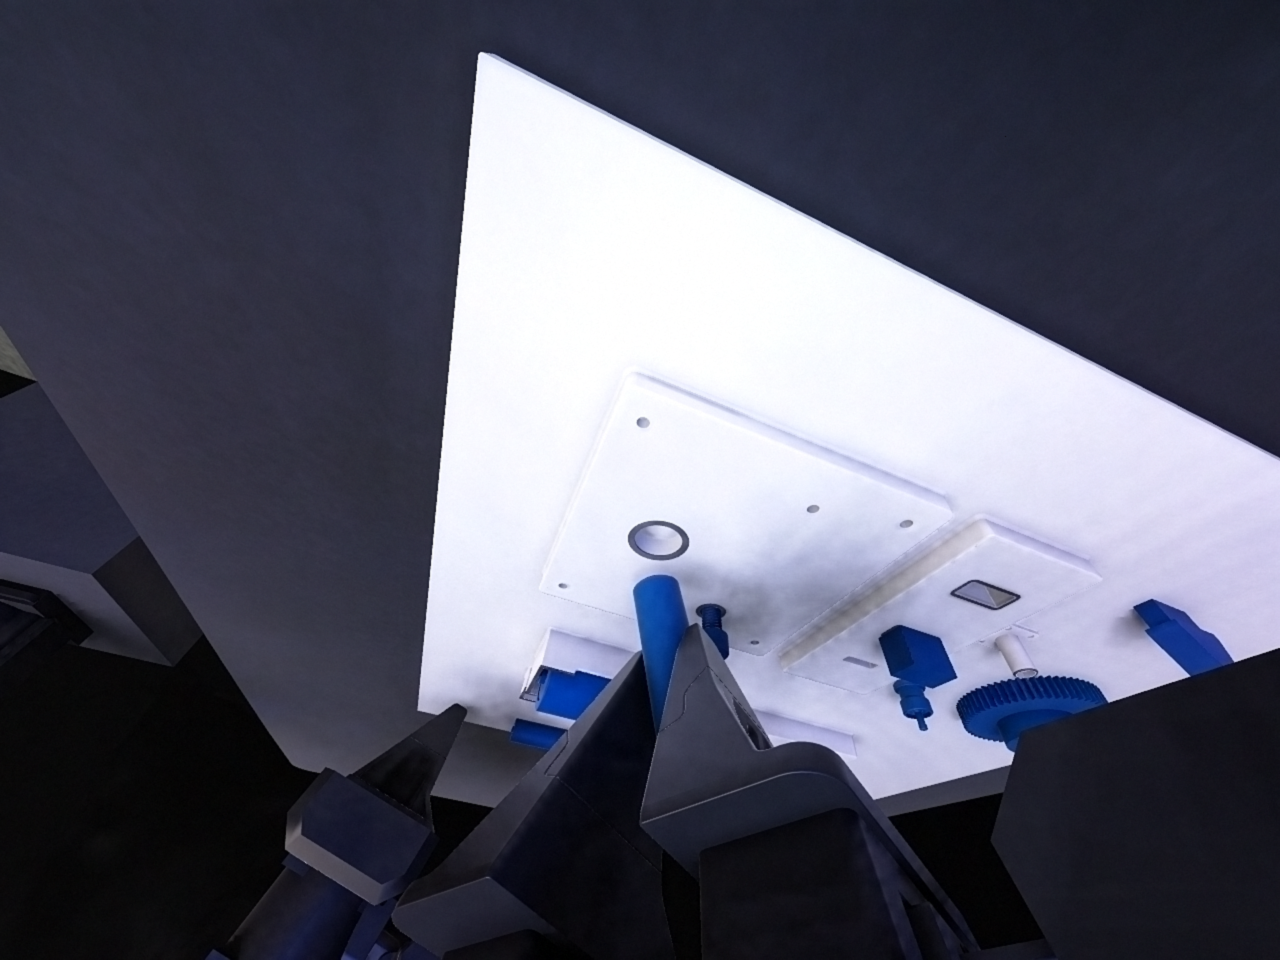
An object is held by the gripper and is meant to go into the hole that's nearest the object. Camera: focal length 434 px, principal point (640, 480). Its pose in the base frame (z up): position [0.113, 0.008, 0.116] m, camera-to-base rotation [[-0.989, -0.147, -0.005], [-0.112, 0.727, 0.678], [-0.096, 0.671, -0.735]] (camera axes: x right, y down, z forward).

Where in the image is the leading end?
(655, 587)
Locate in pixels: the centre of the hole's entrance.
(658, 541)
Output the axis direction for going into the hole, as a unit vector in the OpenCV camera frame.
[0.10, -0.67, 0.74]
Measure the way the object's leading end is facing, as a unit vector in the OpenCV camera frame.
[-0.15, -0.66, 0.74]
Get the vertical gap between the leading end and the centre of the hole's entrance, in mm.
15 mm
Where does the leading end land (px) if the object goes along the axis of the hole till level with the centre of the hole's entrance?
(658, 554)
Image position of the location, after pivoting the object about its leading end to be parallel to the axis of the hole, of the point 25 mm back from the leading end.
(650, 658)
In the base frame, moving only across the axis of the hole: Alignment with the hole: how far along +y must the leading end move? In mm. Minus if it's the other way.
-7
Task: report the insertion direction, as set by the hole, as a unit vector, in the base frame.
[0.00, 0.00, -1.00]
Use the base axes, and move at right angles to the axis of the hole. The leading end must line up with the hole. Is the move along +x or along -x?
+x
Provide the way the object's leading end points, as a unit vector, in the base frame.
[0.24, 0.04, -0.97]
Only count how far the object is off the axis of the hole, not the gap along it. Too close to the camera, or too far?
Too far.
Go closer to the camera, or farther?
Closer.
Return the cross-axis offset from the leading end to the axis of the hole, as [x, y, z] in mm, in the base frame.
[1.1, -7.1, 0.0]
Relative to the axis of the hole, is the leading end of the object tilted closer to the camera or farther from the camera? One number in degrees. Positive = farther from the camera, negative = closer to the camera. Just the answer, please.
1
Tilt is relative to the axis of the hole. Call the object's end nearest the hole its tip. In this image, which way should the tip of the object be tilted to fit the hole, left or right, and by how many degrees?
Right, 14 degrees
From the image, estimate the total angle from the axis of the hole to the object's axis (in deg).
14 degrees
